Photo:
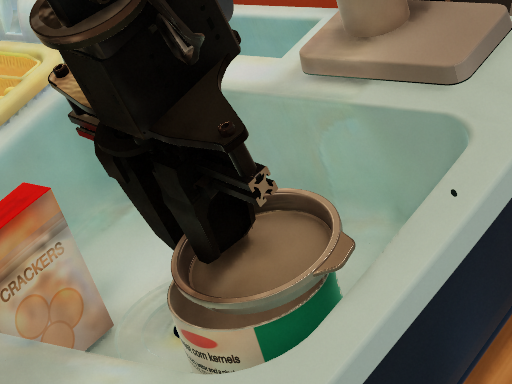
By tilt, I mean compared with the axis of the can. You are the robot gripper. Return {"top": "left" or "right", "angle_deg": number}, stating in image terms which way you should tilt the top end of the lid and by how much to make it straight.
{"top": "right", "angle_deg": 3}
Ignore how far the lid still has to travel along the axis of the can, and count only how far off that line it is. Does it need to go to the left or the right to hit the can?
left
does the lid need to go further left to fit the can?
yes
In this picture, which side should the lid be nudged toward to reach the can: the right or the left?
It should be nudged toward the left.
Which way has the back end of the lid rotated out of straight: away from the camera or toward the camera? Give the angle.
Toward the camera, 3°
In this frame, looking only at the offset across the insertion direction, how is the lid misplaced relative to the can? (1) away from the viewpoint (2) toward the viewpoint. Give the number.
2
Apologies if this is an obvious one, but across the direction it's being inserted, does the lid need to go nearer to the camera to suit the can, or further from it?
further
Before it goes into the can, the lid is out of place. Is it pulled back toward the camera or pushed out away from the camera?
Pulled back
